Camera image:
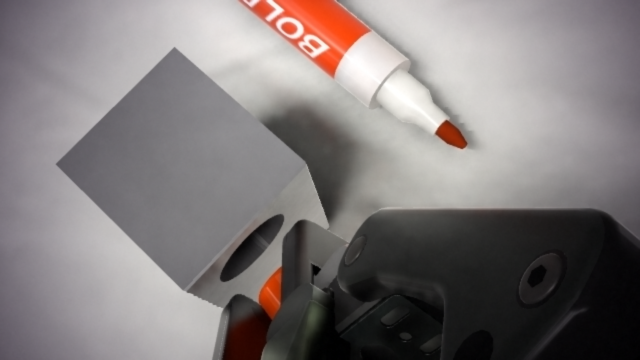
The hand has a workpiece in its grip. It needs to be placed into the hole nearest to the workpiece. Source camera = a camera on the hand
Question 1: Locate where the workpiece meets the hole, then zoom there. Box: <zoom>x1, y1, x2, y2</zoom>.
<zoom>160, 160, 330, 330</zoom>
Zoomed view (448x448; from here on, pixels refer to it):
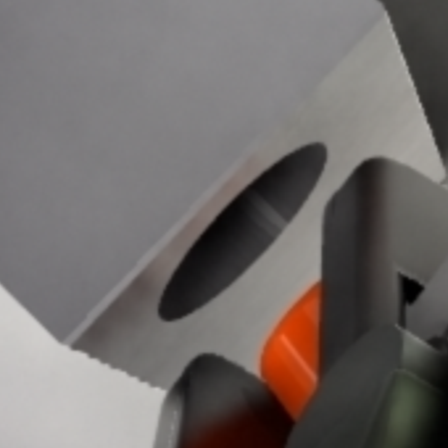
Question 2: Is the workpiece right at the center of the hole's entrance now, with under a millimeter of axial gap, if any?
no
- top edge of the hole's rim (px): [325, 146]
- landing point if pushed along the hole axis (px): [252, 236]
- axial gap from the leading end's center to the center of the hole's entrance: 9.8 mm
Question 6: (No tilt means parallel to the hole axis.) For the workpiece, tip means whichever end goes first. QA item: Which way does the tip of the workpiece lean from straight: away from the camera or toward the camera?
The tip leans 8.4° away from the camera.
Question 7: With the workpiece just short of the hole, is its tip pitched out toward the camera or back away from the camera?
Back away from the camera
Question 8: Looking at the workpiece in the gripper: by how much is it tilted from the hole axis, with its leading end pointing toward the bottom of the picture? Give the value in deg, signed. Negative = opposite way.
-4.5
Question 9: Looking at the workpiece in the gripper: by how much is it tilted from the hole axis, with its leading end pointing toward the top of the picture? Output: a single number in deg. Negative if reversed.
4.5
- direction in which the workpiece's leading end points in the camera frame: [-0.65, -0.65, 0.39]
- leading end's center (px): [332, 311]
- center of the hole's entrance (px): [244, 232]
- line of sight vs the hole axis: 75.5°
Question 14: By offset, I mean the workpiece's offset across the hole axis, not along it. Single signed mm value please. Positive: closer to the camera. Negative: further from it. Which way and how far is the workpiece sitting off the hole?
-3.0
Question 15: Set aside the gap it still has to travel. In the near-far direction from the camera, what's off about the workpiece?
It's too far from the camera.
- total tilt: 9.5°
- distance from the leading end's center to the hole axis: 3.0 mm
